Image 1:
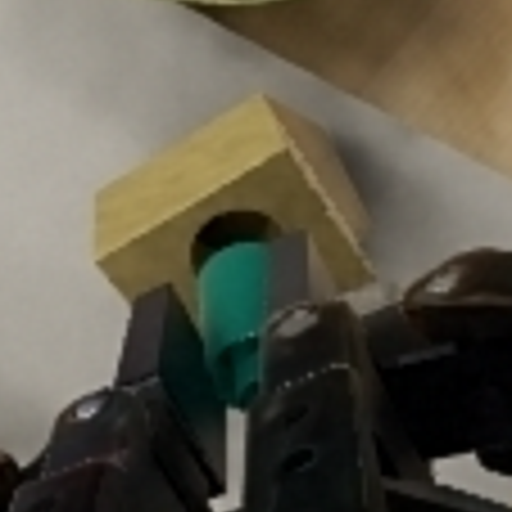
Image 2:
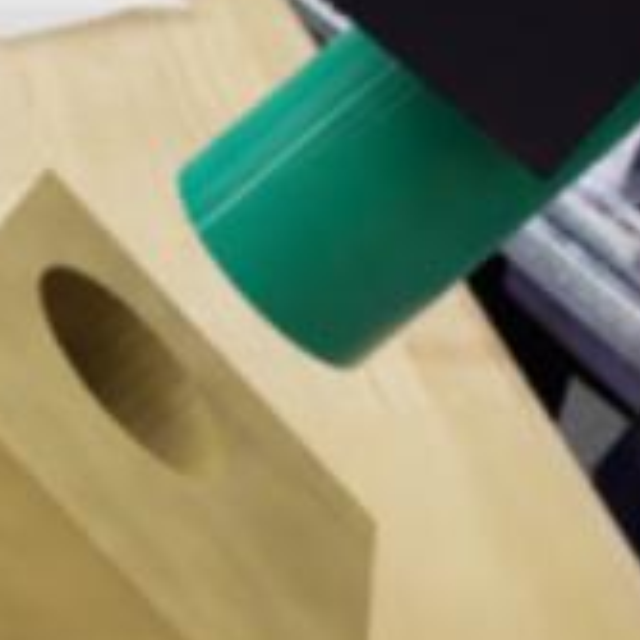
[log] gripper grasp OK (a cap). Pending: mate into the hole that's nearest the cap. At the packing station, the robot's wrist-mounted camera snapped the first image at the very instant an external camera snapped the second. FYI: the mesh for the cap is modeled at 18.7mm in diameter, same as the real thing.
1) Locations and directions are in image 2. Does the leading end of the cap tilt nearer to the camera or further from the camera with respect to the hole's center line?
further
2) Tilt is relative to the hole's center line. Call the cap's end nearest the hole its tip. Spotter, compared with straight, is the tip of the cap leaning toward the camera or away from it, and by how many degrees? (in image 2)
Away from the camera, 4°
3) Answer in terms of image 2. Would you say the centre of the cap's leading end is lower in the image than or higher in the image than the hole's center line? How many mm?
0 mm
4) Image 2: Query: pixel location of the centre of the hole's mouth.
(133, 370)
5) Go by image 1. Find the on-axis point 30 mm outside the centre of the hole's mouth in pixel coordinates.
(260, 330)
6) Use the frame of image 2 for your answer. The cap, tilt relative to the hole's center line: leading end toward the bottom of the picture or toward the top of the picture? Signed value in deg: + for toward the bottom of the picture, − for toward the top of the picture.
1
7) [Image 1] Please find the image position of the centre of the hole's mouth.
(239, 253)
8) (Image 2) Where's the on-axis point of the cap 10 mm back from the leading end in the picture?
(378, 174)
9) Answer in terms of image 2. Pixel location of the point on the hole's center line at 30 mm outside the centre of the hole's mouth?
(459, 104)
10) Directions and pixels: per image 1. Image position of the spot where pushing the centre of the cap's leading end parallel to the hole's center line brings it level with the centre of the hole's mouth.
(239, 255)
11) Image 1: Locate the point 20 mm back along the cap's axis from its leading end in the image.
(255, 342)
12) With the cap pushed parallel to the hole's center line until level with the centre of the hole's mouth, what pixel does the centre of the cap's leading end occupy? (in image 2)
(136, 374)
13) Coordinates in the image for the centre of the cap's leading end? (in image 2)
(271, 265)
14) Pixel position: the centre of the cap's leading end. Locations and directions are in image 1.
(248, 286)
